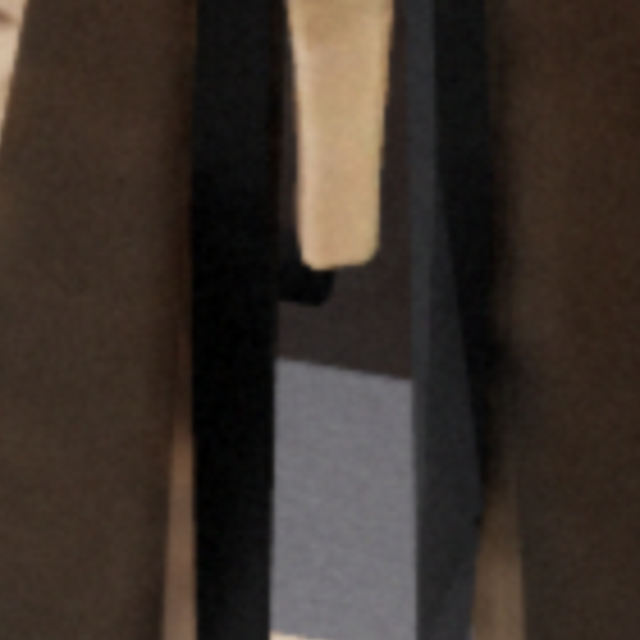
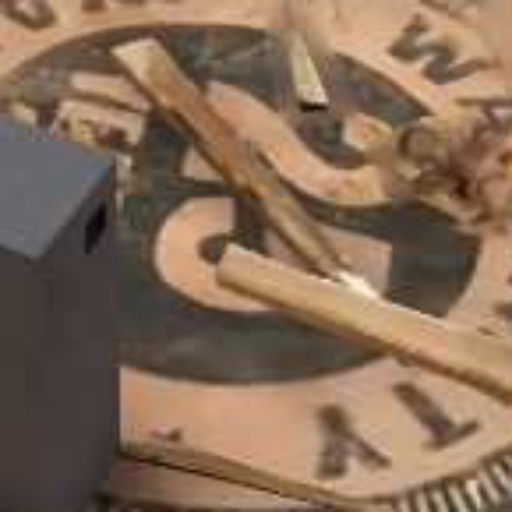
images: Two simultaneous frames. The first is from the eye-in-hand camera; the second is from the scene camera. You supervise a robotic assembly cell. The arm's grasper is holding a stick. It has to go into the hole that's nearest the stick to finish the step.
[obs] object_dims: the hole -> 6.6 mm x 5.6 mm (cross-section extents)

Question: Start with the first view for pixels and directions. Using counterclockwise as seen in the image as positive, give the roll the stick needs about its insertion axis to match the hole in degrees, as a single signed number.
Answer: -20

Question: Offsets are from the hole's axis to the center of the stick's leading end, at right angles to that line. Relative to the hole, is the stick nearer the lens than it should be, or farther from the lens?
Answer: Nearer

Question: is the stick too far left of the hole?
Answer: no

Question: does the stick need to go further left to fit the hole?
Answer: yes
